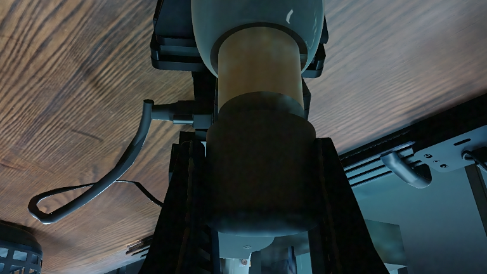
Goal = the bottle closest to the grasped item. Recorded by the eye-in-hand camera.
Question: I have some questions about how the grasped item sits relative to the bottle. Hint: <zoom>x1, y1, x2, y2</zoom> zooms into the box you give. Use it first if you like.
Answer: <zoom>140, 64, 350, 274</zoom>
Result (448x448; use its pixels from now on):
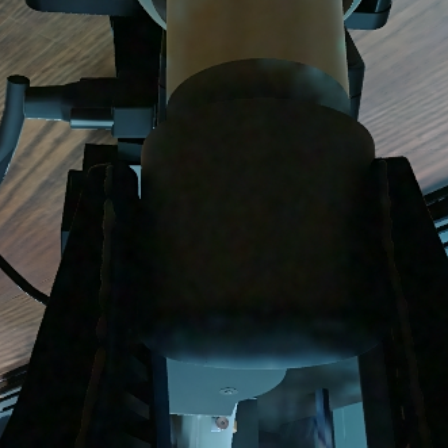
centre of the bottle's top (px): [258, 119]
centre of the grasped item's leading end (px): [257, 156]
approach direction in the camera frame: [-0.01, -0.86, 0.51]
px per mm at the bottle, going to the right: 7.1
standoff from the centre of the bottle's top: 5.8 mm
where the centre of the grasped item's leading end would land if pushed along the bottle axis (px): [256, 121]

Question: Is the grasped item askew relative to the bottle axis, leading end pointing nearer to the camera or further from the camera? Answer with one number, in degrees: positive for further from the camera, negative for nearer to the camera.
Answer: -4

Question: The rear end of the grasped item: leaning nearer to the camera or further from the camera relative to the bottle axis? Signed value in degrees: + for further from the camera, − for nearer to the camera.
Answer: 4
